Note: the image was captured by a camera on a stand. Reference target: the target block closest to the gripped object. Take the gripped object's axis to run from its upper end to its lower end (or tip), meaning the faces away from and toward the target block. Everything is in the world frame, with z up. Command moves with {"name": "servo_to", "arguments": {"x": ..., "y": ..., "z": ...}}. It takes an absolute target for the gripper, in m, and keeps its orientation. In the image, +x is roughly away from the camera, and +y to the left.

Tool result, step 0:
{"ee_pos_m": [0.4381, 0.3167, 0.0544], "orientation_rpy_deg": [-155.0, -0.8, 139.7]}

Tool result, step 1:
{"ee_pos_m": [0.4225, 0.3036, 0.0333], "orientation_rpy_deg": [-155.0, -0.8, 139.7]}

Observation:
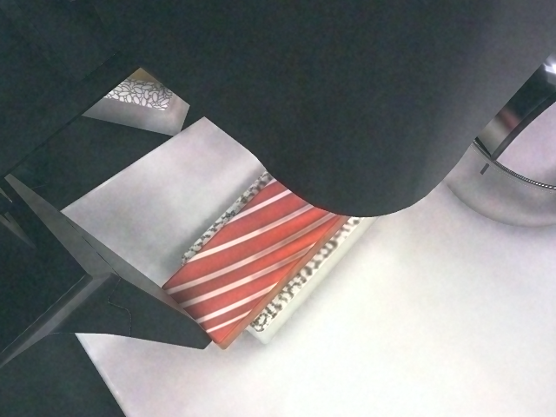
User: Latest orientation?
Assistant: [-155.0, -0.8, 139.7]
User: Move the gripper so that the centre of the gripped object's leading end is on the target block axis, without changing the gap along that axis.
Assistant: {"name": "servo_to", "arguments": {"x": 0.4310, "y": 0.3003, "z": 0.0333}}
